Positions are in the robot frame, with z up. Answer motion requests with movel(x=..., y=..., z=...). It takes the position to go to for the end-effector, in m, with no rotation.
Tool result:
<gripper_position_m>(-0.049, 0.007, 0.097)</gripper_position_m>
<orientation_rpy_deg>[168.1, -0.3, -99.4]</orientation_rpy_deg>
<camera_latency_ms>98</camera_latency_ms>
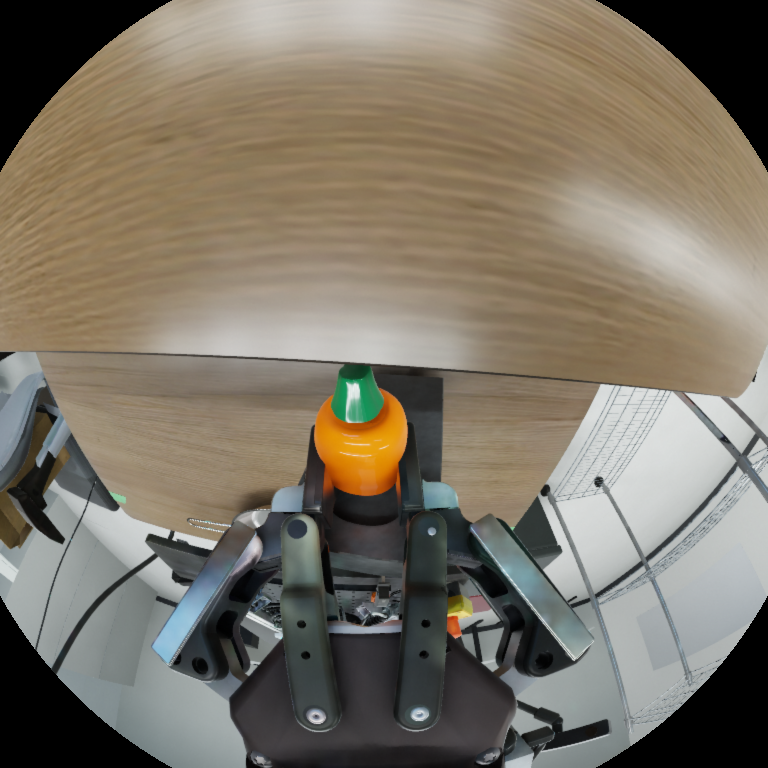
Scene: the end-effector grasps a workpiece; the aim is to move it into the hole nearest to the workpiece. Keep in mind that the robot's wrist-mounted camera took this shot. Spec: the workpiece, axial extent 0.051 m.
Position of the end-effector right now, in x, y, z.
(-0.049, 0.007, 0.097)

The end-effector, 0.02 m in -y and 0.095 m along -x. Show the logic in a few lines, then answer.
Now at (-0.049, 0.007, 0.097)
Move by (-0.095, -0.020, 0.000)
x: -0.049 - 0.095 = -0.144
y: 0.007 - 0.020 = -0.013
z: 0.097 + 0.000 = 0.097
Answer: movel(x=-0.144, y=-0.013, z=0.097)
